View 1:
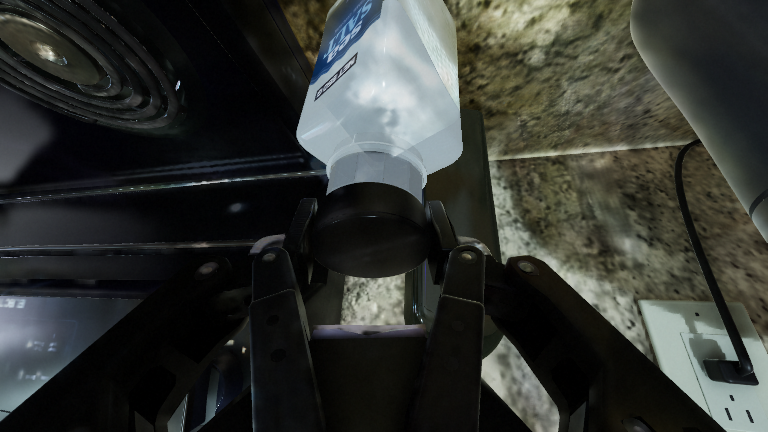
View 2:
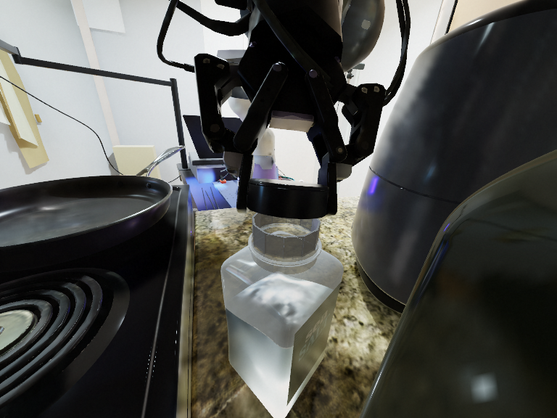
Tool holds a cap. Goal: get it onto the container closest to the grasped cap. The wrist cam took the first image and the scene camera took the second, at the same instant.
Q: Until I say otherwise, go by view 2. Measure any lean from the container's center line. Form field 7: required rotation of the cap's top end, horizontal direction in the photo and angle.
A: Left, 1.9°
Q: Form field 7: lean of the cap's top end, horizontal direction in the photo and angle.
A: Right, 1.9°
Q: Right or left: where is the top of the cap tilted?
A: right
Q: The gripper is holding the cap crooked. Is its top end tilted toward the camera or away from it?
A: away
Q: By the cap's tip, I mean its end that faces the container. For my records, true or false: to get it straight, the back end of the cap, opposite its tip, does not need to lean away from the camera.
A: True
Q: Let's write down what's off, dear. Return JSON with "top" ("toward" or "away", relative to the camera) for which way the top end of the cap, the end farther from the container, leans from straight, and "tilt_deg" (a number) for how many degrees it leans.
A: {"top": "away", "tilt_deg": 13.7}
